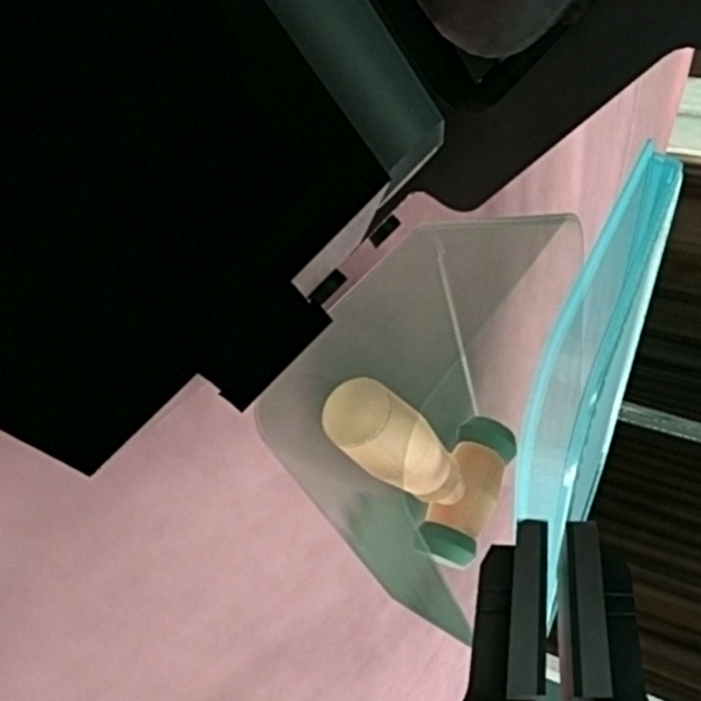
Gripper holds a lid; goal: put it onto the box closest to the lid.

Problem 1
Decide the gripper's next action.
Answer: Swing the lid's rear end 8° toward the viewer, pivoting on its leading end. Twist it 2° anticlockwise, as seen from its rear end. Shift the lid 14 mm toward the bottom of the picture. Then push it straight on.
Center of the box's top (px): (526, 476)
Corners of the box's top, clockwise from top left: (583, 187), (577, 482), (488, 667), (372, 461)
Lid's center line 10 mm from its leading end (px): (598, 455)
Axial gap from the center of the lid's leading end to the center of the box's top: 12 mm
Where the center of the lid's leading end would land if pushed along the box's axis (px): (536, 438)
